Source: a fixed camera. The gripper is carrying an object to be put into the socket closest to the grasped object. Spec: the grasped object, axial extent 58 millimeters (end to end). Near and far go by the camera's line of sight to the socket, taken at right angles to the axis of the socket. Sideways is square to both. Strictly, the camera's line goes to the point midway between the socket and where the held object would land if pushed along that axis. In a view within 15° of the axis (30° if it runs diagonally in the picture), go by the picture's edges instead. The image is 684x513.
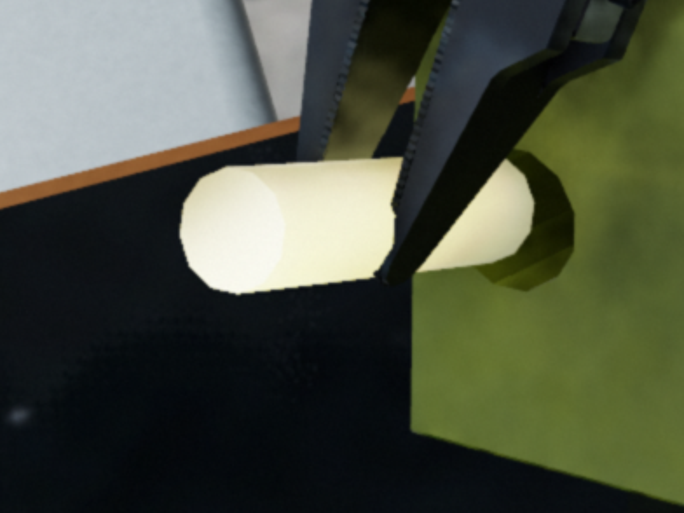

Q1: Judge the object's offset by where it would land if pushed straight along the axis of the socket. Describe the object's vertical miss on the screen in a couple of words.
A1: Too far up
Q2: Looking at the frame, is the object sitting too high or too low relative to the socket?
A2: Too high
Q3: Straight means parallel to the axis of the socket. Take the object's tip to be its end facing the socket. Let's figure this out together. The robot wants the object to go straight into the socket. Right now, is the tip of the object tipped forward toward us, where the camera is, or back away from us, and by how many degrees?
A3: Back away from us, 9 degrees.
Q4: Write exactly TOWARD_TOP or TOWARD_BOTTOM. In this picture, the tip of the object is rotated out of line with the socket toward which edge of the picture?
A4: TOWARD_BOTTOM
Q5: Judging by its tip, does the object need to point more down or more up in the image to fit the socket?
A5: up
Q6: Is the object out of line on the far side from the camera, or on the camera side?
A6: On the camera side, 2.0 mm.
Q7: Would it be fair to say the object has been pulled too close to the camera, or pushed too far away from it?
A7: pulled
